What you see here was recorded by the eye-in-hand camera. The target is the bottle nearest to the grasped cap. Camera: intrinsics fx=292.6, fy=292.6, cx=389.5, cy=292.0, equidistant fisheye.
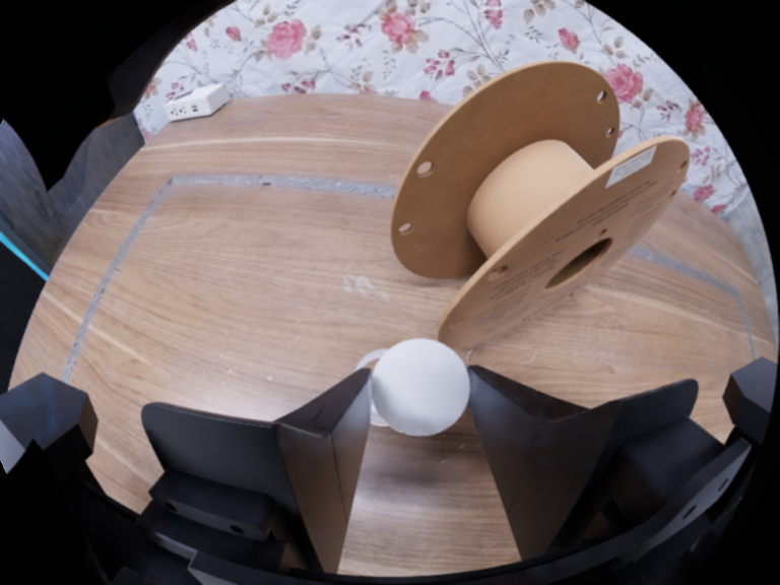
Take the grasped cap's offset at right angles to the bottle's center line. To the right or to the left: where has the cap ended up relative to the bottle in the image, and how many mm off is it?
To the right, 13.1 mm

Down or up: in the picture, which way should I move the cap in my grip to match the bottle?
up

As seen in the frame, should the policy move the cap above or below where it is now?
Above
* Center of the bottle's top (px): (384, 377)
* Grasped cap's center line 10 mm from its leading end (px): (419, 388)
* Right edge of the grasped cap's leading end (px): (459, 390)
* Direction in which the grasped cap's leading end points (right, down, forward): [-0.01, 0.44, 0.90]
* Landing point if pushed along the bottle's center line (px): (410, 399)
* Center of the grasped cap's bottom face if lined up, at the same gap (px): (385, 365)
